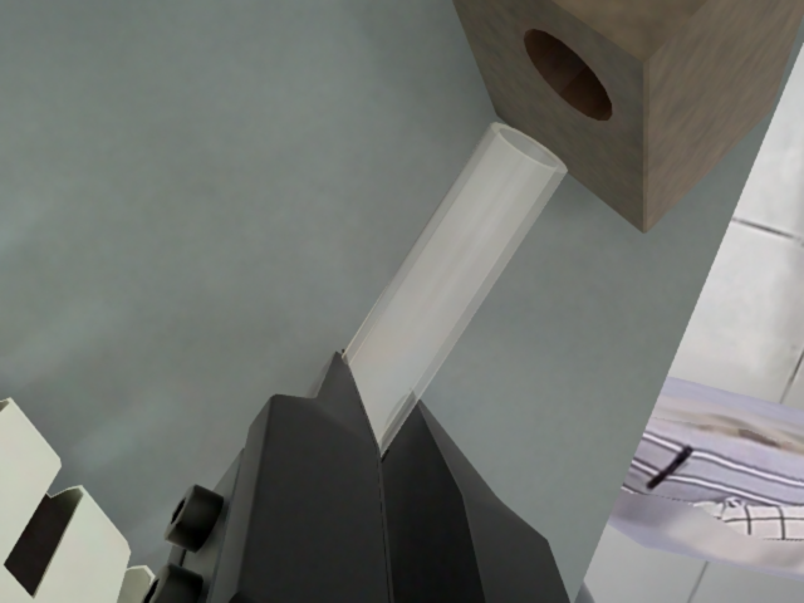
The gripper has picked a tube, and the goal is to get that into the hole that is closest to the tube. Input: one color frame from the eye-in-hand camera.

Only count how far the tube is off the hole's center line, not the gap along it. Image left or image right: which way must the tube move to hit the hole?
Image left
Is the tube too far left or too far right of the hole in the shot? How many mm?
Right, 3 mm
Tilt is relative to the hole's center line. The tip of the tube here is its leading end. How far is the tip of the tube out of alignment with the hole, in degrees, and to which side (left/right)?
12 degrees, left
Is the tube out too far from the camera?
Yes
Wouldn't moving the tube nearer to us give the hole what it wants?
Yes
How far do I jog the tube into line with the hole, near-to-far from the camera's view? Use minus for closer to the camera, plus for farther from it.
-9 mm
